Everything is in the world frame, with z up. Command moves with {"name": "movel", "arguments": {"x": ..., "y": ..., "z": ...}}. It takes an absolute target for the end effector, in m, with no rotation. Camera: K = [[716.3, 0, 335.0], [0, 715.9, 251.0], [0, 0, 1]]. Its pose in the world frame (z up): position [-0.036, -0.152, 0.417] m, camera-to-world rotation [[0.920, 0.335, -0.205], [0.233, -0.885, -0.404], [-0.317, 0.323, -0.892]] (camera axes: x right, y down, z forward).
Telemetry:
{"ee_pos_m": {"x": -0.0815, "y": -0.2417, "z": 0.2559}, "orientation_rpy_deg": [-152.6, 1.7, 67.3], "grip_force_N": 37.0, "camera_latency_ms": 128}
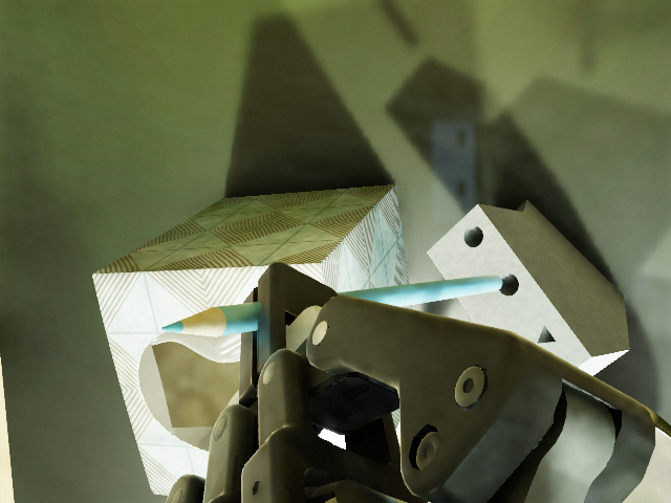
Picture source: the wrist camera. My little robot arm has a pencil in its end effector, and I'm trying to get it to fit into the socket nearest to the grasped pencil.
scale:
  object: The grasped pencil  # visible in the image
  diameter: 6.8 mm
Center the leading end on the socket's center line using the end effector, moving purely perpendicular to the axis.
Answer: {"name": "movel", "arguments": {"x": -0.0830, "y": -0.2433, "z": 0.2555}}
